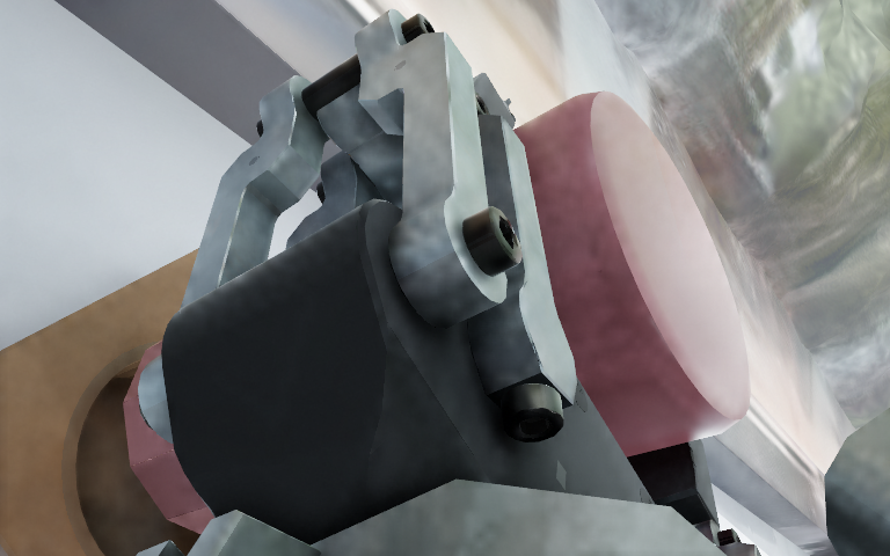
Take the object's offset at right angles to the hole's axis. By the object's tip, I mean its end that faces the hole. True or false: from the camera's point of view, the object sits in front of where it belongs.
False

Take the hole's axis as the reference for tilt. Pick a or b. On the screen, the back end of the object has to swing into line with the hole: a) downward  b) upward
a

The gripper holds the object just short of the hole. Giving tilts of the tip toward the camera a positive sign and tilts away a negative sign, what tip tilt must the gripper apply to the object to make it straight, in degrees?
+2°

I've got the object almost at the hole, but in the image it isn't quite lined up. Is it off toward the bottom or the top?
top

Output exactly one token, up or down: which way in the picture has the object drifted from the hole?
up

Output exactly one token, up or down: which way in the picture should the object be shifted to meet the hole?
down
